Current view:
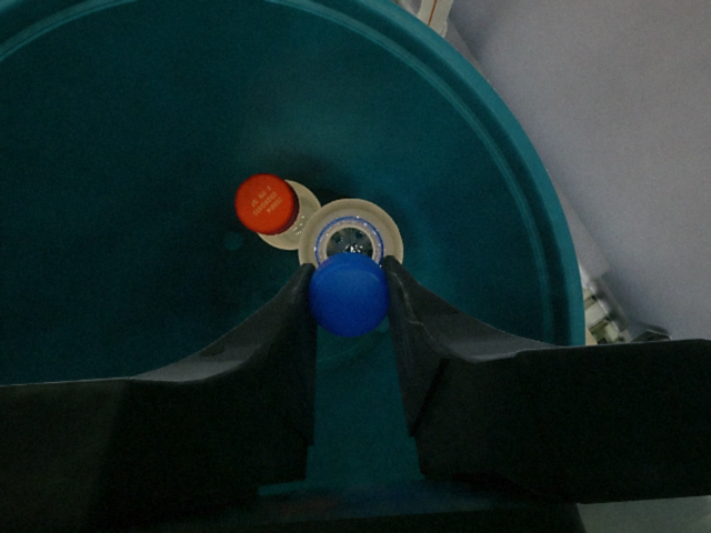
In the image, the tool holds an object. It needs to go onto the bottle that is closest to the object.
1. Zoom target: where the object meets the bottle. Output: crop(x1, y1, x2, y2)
crop(250, 180, 450, 380)
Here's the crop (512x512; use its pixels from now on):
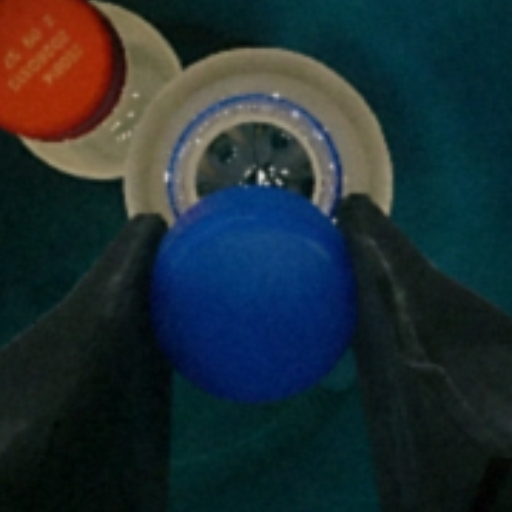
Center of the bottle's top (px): [253, 181]
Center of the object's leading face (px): [253, 280]
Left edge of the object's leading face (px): [154, 282]
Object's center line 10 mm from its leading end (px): [254, 304]
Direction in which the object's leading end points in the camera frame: [-0.04, -0.27, 0.96]
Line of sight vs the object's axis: 19°
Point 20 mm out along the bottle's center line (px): [251, 179]
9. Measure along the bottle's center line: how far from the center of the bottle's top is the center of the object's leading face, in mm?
Hard to tell from nearly end-on: about 0 to 13 mm. A side view would settle it.
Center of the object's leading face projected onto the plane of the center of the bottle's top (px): [254, 276]
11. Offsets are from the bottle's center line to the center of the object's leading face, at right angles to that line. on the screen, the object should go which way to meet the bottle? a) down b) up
b
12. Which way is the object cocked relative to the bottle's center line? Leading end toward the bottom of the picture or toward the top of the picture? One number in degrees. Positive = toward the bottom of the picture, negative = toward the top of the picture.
-13
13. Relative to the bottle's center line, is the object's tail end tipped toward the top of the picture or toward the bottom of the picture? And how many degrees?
Down, 13°
